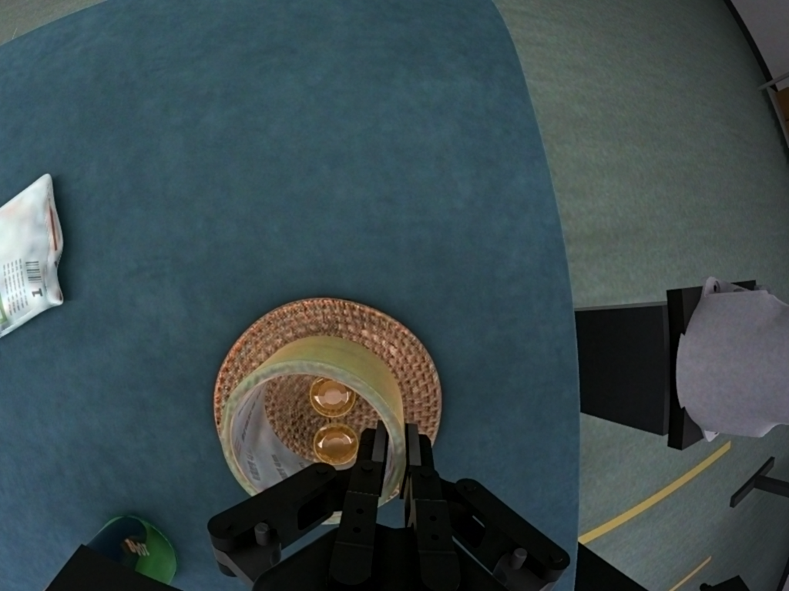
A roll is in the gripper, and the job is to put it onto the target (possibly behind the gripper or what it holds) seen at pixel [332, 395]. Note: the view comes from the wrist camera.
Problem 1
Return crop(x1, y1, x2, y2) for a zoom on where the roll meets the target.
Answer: crop(260, 270, 480, 490)
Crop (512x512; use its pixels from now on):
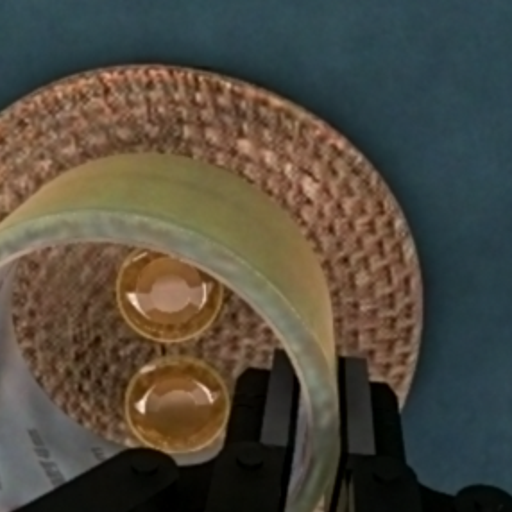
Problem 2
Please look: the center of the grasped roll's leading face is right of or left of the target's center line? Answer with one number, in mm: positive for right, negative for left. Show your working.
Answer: Leading end at (156, 323), target at (170, 292)
Gap along the axis ≈ 22.0 mm
Pushed straight on, it lands at (153, 306)
Its miss has a component of 16.8 px left
Scale that way ≈ 3.58 px/mm
Offset = 16.8 / 3.58 = 4.7 mm
Answer: -4.7
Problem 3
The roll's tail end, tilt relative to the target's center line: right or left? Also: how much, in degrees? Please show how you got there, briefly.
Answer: Leading end at (156, 323)
50 mm back along its center line: (116, 417)
If it were straight, that would be at (163, 378)
The difference has a component of 48.8 px left
At about 4.97 px/mm, that's 48.8 / 4.97 = 9.8 mm
Its tail end leans asin(9.8 / 50) = 11° that way, so its leading end points right
Answer: Left, 11 degrees
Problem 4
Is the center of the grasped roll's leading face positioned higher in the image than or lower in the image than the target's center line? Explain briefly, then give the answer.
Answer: Leading end at (156, 323), target at (170, 292)
Gap along the axis ≈ 22.0 mm
Pushed straight on, it lands at (153, 306)
Its miss has a component of 13.2 px down in the image
Scale that way ≈ 3.49 px/mm
Offset = 13.2 / 3.49 = 3.8 mm
Answer: Lower
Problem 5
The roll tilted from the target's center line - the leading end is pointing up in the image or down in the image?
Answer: Up
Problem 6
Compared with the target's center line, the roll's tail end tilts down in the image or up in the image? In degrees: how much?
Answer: Down, 10 degrees
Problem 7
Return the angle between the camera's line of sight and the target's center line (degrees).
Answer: 11 degrees
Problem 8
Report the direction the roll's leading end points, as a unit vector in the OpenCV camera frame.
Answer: [0.00, -0.10, 0.99]
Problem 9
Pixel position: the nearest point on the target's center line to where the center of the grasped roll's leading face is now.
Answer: (174, 308)
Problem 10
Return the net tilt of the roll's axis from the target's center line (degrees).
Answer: 15 degrees
